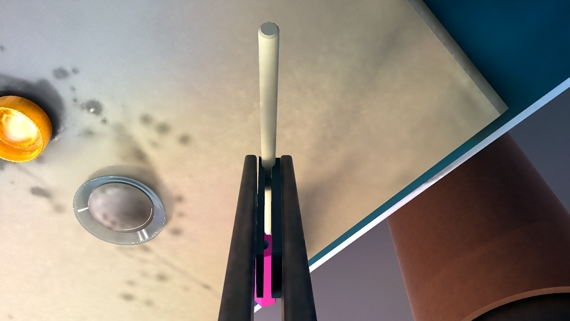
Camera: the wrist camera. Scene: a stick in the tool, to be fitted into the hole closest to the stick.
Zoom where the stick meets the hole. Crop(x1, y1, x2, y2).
crop(220, 180, 320, 280)
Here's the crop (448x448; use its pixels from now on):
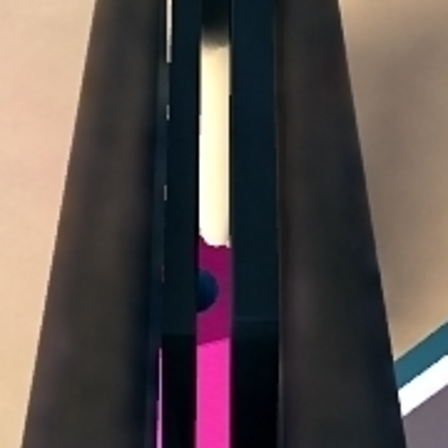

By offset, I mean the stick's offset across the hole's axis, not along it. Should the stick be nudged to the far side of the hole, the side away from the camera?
No

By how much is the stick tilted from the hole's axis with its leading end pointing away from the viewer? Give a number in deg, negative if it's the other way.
15

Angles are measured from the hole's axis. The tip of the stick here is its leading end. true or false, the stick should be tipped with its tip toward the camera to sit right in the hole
true

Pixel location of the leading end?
[216, 232]

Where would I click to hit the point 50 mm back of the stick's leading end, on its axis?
[217, 77]

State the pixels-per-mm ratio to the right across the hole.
8.8

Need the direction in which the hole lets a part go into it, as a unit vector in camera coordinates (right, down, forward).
[-0.01, 0.63, 0.77]

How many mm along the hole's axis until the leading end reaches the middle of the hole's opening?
9.1 mm

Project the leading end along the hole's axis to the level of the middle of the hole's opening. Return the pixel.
[217, 274]
